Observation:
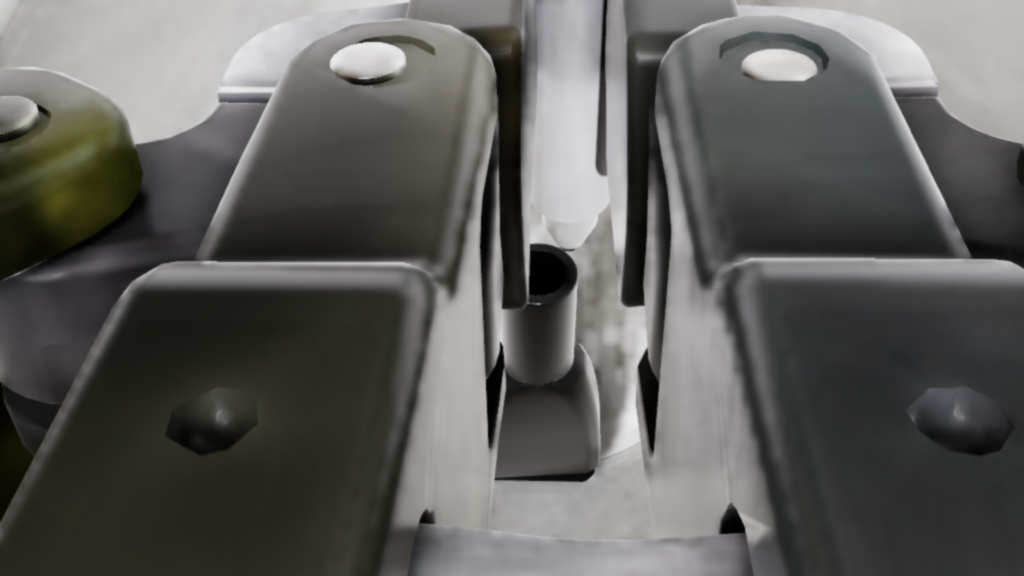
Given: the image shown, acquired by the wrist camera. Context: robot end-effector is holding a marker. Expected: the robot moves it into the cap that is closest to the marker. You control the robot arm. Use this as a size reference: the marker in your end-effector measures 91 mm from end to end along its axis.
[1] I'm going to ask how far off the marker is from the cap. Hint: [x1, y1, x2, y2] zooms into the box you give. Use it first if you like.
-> [390, 80, 690, 380]
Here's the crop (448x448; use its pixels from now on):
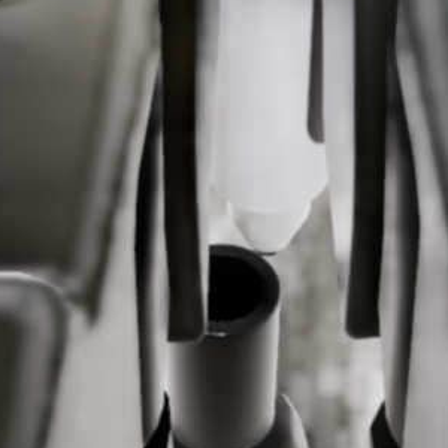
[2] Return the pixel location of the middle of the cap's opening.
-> (221, 287)
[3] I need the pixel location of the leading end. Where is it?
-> (267, 254)
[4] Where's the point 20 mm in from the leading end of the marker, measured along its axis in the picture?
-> (269, 130)
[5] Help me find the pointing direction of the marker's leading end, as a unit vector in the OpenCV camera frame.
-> [0.03, 0.44, 0.90]
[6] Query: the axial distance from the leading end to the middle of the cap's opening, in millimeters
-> 1.0 mm
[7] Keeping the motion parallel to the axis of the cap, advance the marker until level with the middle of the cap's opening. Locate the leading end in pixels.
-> (267, 261)
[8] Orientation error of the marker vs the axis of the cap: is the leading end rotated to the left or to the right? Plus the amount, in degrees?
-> Right, 1°
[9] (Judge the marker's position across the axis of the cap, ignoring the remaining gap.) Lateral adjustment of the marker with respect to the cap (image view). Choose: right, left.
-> Left
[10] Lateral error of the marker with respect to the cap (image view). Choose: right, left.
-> Right
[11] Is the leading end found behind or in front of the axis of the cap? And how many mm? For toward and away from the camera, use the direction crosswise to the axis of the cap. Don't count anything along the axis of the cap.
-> Behind, 3.0 mm
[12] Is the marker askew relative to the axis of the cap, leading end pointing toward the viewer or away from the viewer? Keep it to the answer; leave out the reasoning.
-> Away
